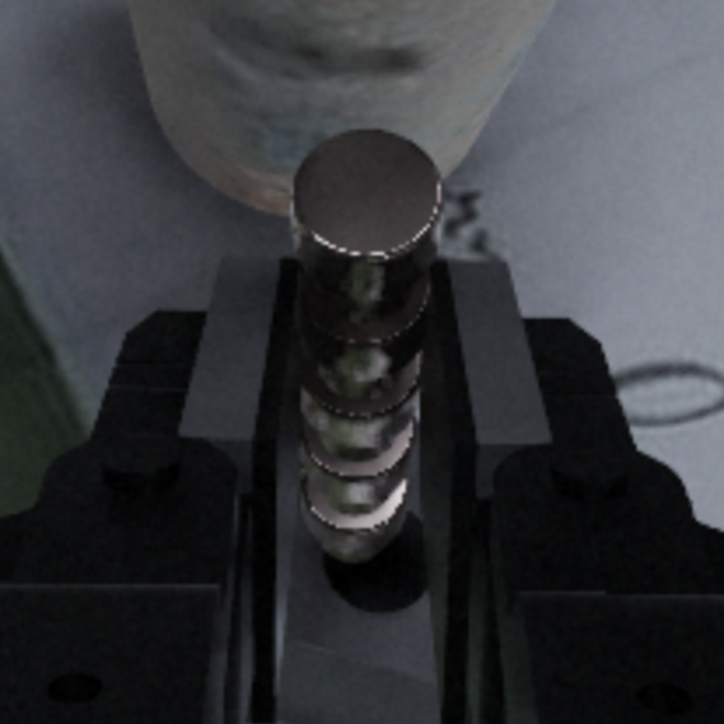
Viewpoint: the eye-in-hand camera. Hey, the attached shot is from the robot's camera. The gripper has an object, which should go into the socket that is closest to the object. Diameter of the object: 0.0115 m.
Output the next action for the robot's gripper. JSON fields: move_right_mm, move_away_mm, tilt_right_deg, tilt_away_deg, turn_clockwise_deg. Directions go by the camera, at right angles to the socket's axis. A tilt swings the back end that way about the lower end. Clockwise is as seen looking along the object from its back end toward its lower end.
{"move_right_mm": 3.8, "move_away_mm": -0.9, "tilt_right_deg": 5, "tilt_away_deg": 2, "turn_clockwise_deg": 0}
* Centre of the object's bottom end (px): x=353, y=529
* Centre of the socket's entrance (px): x=379, y=556
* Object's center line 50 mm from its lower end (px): x=361, y=348
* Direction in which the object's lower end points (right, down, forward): [-0.02, 0.49, 0.87]
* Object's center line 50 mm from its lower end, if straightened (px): x=416, y=351
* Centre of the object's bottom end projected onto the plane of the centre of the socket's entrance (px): x=351, y=536
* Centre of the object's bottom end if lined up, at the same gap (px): x=382, y=549
